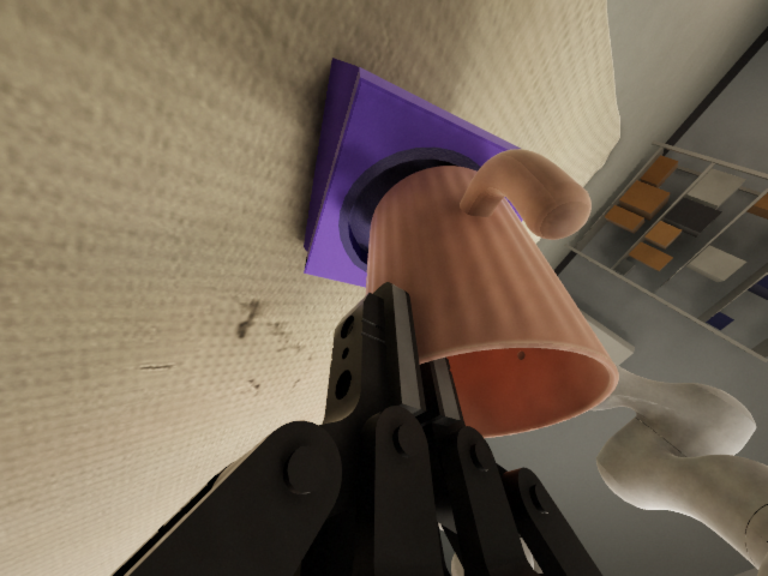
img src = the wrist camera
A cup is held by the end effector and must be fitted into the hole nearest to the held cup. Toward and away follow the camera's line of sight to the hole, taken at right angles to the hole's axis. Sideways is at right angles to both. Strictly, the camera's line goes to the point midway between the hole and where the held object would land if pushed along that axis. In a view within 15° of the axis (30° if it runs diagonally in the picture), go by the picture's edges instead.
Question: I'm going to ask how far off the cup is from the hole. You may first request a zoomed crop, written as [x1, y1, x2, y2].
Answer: [220, 40, 630, 450]
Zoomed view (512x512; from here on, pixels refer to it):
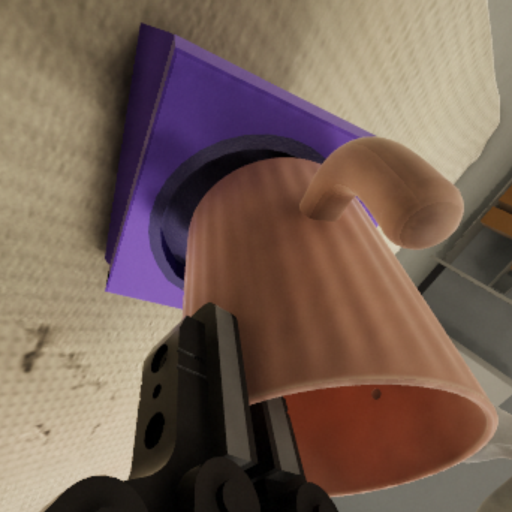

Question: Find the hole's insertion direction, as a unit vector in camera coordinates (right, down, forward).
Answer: [-0.07, -0.73, 0.68]

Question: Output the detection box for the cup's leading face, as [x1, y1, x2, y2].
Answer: [188, 155, 356, 295]

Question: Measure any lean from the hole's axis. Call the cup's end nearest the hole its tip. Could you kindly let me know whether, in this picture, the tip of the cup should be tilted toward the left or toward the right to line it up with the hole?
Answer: The tip should be tilted toward the left.

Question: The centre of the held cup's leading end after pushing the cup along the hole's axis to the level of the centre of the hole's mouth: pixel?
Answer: (268, 230)

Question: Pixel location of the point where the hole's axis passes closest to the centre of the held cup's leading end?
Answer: (248, 244)

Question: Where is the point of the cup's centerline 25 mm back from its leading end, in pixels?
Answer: (279, 275)

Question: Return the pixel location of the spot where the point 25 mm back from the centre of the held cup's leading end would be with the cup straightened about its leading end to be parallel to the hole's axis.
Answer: (283, 274)

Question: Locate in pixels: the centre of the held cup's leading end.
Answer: (270, 238)

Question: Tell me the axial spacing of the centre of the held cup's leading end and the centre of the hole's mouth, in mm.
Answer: 5.7

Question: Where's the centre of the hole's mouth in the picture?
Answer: (246, 237)

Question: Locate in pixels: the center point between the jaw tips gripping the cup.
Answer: (213, 356)
